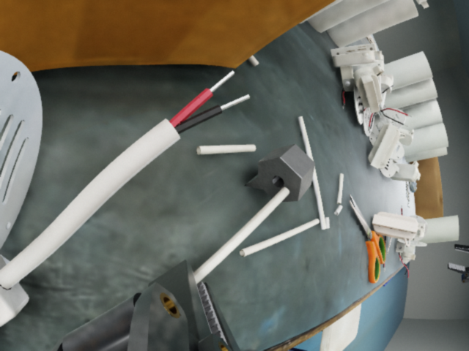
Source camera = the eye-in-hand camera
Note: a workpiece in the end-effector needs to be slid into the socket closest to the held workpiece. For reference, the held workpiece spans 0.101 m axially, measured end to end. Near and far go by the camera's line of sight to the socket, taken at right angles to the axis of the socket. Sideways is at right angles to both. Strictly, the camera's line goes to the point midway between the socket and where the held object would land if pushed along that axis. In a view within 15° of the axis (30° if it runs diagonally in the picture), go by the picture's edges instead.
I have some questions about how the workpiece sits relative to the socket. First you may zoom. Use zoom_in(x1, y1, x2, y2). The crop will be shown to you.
zoom_in(240, 160, 340, 260)
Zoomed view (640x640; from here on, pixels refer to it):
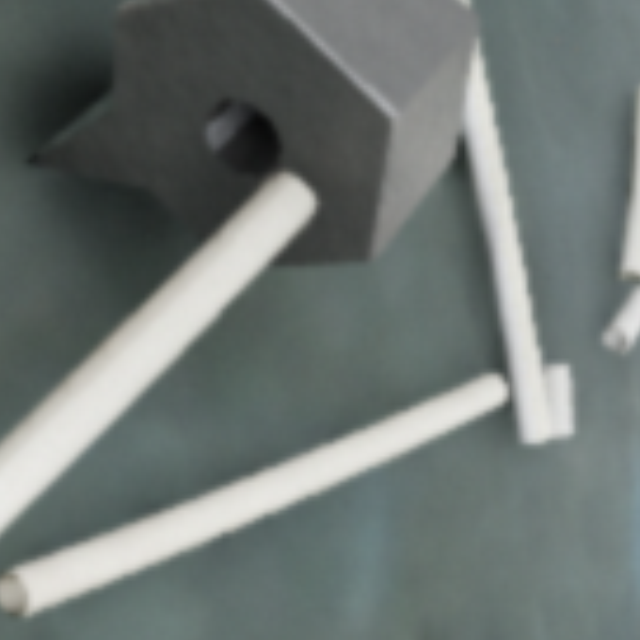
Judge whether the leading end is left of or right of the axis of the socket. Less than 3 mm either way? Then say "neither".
right
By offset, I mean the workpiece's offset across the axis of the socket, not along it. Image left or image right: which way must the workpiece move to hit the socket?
Image left
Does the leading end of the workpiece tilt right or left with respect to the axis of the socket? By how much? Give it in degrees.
right, 1°
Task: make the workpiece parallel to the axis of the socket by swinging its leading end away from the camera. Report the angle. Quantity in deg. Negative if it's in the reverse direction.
11
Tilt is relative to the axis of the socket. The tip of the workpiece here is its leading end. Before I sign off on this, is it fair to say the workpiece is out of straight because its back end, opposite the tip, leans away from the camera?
Yes
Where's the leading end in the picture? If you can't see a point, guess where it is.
(293, 194)
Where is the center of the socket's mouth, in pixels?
(242, 137)
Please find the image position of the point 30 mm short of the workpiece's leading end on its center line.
(85, 403)
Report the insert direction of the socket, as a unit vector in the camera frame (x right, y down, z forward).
[0.62, -0.48, 0.62]
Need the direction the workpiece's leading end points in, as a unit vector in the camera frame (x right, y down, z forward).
[0.69, -0.56, 0.46]
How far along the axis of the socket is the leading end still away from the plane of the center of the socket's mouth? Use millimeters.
1.4 mm
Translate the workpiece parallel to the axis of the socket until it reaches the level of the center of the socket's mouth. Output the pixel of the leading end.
(300, 186)
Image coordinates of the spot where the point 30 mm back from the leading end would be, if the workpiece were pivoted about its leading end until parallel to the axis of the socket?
(116, 385)
